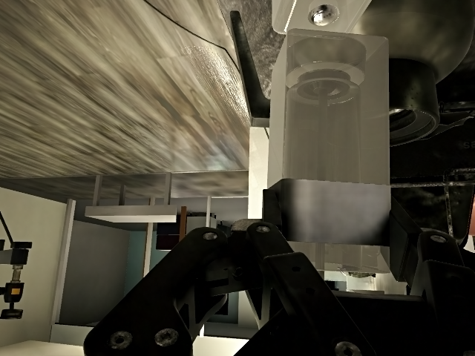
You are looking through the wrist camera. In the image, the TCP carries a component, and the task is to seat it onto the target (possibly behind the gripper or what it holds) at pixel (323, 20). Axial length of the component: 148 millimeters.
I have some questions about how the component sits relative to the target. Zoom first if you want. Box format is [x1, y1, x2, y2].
[230, 0, 400, 170]
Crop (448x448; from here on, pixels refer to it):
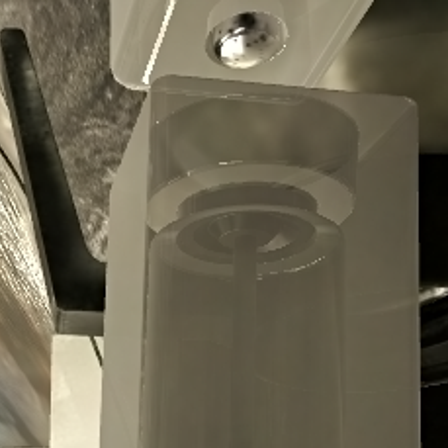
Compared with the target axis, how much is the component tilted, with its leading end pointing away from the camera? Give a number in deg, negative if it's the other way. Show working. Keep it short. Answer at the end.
If it were straight, the component would be seen about 57° from end-on
It's seen about 62° from end-on
Its tail end leans 62 - 57 = 5° further from the camera, so its leading end points nearer to the camera
So: -5
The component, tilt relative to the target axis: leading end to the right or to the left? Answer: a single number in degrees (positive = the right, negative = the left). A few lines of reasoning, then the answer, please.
Leading end at (247, 149)
50 mm back along its center line: (242, 400)
If it were straight, that would be at (256, 393)
The difference has a component of 14.6 px to the left
At about 5.6 px/mm, that's 14.6 / 5.6 = 2.6 mm
Its tail end leans asin(2.6 / 50) = 3° that way, so its leading end points to the right
So: 3
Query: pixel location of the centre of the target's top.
(246, 53)
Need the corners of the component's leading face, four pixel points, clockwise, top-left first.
(154, 69), (425, 95), (317, 210), (107, 192)
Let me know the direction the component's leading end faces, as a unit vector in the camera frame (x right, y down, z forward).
[0.05, -0.99, 0.15]
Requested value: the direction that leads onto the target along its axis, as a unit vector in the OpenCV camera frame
[0.03, -0.97, 0.25]
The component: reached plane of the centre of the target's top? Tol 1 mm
no
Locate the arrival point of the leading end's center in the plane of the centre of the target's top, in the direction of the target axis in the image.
(243, 52)
